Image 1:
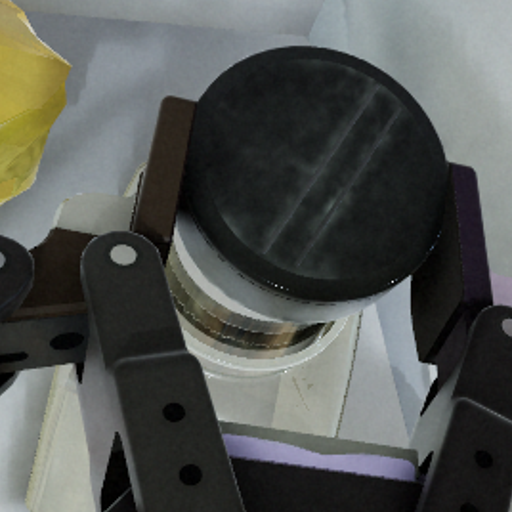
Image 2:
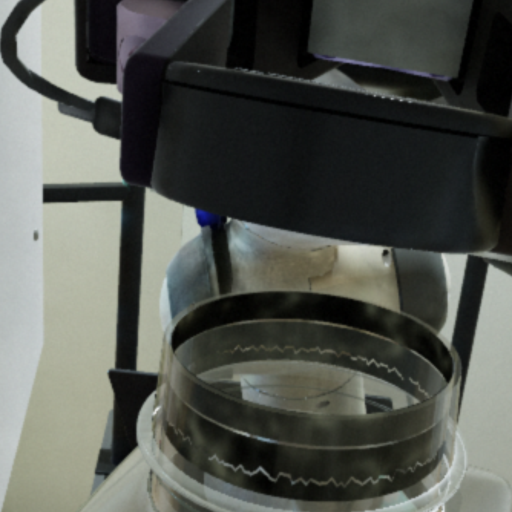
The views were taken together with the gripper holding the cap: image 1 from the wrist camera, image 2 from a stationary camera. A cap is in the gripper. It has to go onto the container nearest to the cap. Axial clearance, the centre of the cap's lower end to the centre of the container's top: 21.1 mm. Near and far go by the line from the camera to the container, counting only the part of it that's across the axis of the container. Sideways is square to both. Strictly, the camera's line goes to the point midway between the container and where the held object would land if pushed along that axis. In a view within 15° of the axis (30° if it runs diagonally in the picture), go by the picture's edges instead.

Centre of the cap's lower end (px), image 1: (299, 199)
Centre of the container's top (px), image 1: (269, 232)
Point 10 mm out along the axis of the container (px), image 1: (281, 211)
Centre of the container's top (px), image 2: (312, 345)
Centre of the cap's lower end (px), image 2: (323, 214)
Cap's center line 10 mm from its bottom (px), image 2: (334, 151)
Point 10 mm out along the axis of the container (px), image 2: (319, 289)
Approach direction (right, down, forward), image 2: [-0.09, 0.90, 0.43]
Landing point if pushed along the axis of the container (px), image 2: (309, 335)
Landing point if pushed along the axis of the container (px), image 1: (272, 247)
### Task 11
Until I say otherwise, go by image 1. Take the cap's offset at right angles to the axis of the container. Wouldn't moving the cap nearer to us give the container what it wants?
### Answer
No
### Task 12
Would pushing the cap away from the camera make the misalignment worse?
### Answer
No
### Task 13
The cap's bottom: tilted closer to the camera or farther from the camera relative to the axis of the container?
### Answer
Farther
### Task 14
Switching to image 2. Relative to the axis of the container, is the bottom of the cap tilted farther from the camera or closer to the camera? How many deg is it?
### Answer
12 degrees closer
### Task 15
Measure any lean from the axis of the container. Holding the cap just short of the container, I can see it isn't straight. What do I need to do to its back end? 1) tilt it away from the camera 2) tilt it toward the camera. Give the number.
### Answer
2
